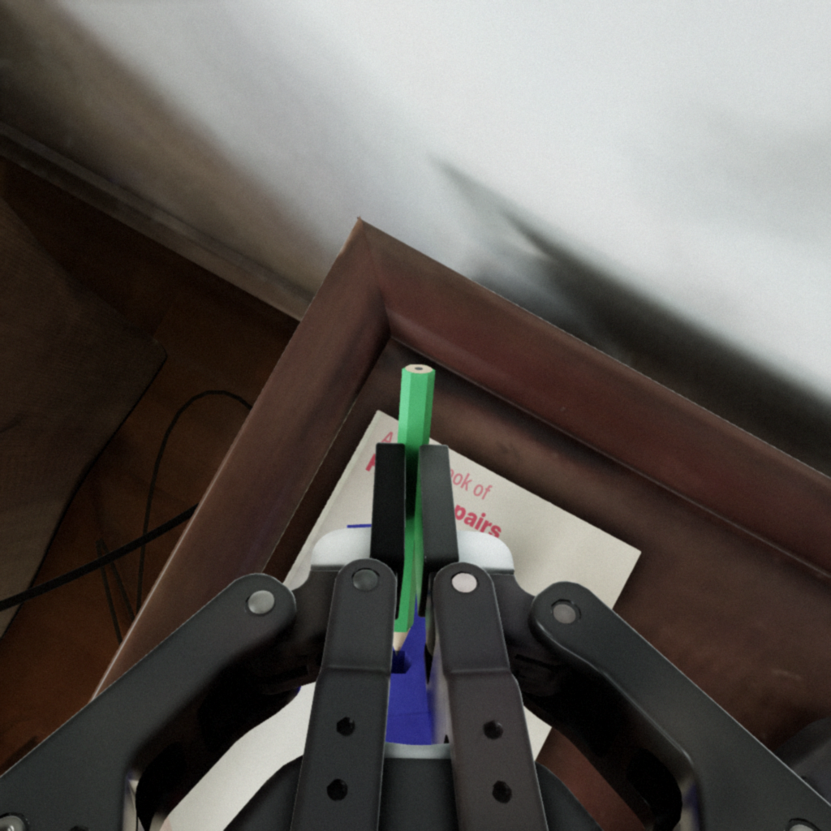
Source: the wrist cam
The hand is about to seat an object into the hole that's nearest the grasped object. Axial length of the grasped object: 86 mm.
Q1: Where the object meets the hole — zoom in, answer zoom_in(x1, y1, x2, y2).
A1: zoom_in(330, 570, 450, 690)
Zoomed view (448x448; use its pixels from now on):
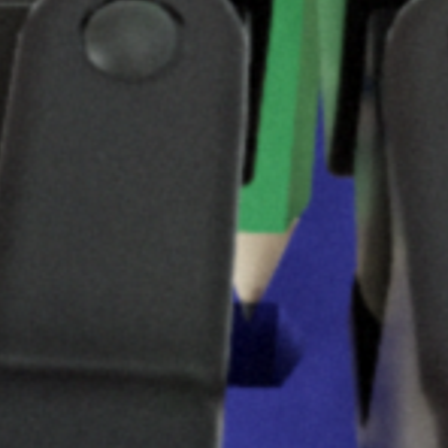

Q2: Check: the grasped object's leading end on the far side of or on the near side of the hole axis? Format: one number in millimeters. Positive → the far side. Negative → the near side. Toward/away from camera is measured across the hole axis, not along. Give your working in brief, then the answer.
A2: Leading end at (248,320), hole at (251,344)
Gap along the axis ≈ 2.5 mm
Pushed straight in, it lands at (246,342)
Its miss has a component of 1.7 px to the far side
Scale that way ≈ 10.82 px/mm
Offset = 1.7 / 10.82 = 0.2 mm
=> 0.2

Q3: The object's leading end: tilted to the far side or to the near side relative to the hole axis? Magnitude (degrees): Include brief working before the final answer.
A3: Leading end at (248,320)
20 mm back along its center line: (264,106)
If it were straight, that would be at (260,135)
The difference has a component of 31.5 px to the far side
At about 10.38 px/mm, that's 31.5 / 10.38 = 3.0 mm
Its tail end leans asin(3.0 / 20) = 9° that way, so its leading end points to the near side
=> 9° to the near side

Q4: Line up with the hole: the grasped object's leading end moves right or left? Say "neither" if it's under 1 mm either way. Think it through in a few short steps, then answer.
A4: Leading end at (248,320), hole at (251,344)
Gap along the axis ≈ 2.5 mm
Pushed straight in, it lands at (246,342)
Its miss has a component of 4.5 px left
Scale that way ≈ 13.01 px/mm
Offset = 4.5 / 13.01 = 0.3 mm
=> neither
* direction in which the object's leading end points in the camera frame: [-0.07, 0.92, 0.38]
